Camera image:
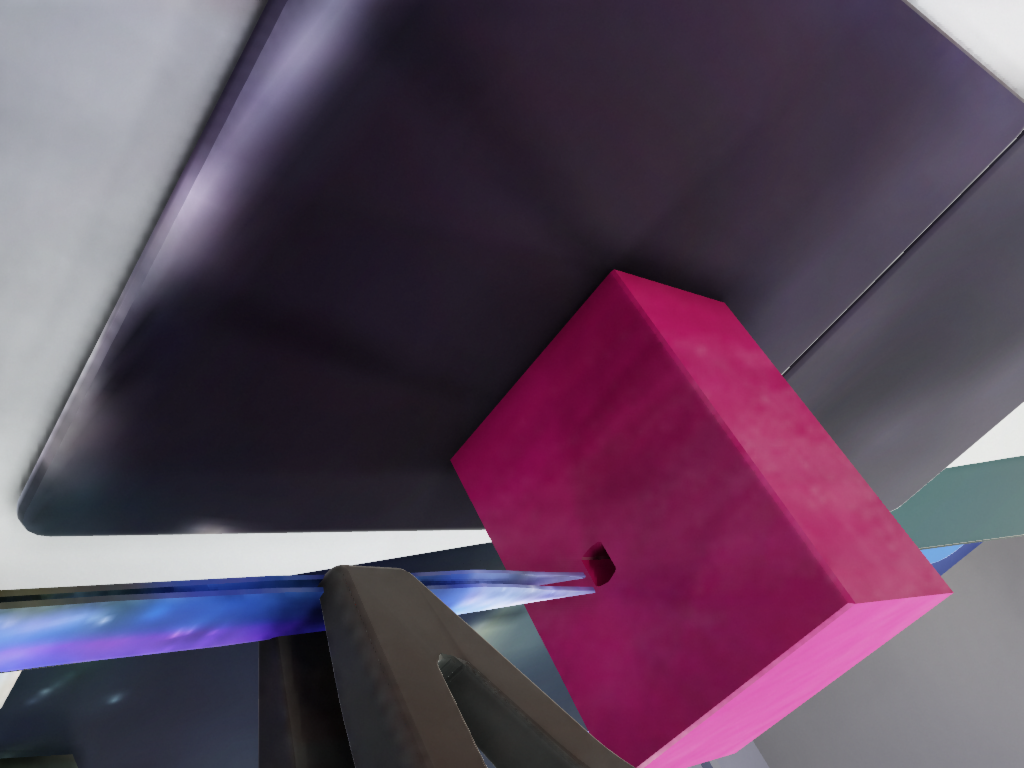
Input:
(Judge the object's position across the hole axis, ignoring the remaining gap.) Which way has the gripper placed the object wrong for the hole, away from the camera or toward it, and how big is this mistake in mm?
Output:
Away from the camera, 1 mm.

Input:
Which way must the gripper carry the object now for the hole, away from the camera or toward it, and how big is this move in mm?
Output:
Toward the camera, 1 mm.

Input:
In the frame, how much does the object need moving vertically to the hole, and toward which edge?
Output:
3 mm, toward the top edge

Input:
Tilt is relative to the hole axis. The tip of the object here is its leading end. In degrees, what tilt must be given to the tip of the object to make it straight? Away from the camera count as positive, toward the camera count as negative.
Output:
-17°

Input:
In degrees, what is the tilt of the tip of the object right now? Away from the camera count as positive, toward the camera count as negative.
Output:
+17°
